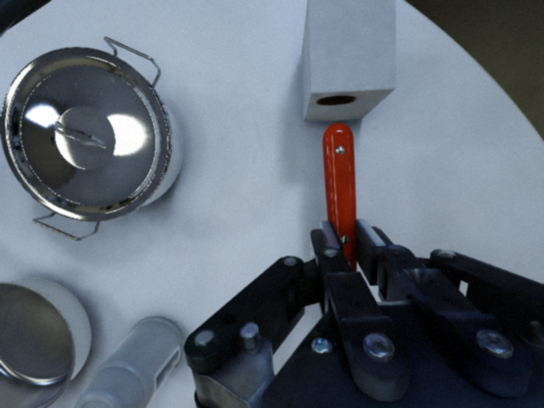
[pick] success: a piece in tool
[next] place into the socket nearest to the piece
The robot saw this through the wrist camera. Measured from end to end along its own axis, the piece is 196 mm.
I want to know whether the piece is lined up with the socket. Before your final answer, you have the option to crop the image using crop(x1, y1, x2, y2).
crop(220, 50, 400, 230)
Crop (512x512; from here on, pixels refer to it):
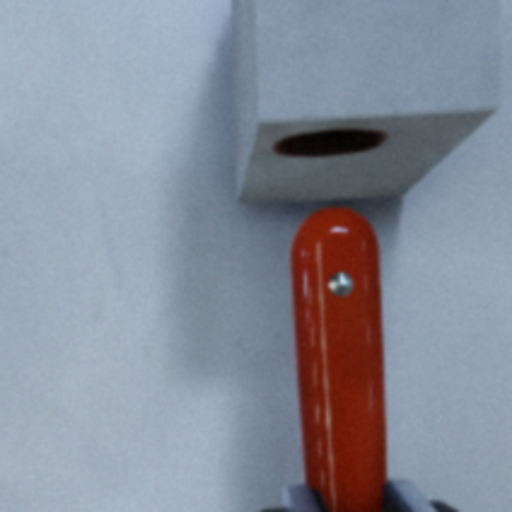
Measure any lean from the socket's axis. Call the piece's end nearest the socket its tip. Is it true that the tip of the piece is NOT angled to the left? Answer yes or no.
no
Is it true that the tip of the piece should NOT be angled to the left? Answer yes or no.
yes
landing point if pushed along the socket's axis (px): (329, 148)
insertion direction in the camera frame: [-0.04, -1.00, -0.06]
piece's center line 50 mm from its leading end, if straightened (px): (336, 451)
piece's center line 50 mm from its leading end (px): (343, 452)
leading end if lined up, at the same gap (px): (330, 204)
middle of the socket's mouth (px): (329, 143)
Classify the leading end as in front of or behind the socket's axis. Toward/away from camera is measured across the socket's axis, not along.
behind
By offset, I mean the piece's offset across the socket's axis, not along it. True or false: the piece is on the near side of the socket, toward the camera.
False
